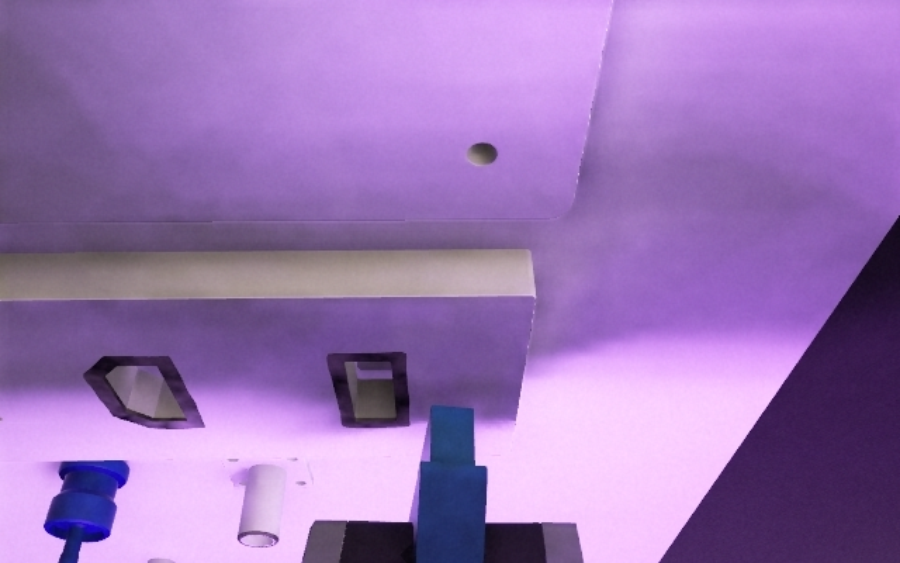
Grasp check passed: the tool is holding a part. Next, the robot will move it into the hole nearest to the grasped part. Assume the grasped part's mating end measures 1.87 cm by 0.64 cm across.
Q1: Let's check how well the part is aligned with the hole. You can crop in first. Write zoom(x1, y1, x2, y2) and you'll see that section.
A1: zoom(250, 263, 550, 563)
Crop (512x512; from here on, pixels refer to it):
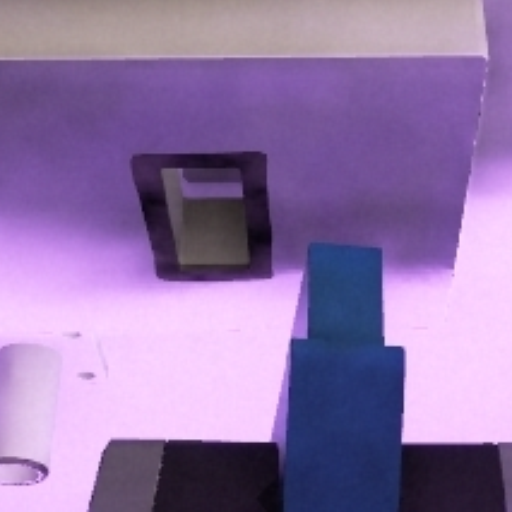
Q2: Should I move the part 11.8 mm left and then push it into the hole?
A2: No. Tilt the part's rear end 8° away from the camera, pivoting on its leading end. Turn it 8° counterclockwise, as seen from its rear end. Then make that move, and push it straight in.
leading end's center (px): (331, 306)
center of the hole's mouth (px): (207, 222)
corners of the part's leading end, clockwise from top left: (309, 241), (382, 248), (351, 364), (285, 358)
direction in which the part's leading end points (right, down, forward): [0.00, -0.69, 0.73]
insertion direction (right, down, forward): [-0.02, -0.78, 0.62]
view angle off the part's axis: 56°
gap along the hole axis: 8.9 mm
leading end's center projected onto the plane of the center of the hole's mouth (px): (330, 222)
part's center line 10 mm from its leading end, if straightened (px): (333, 411)
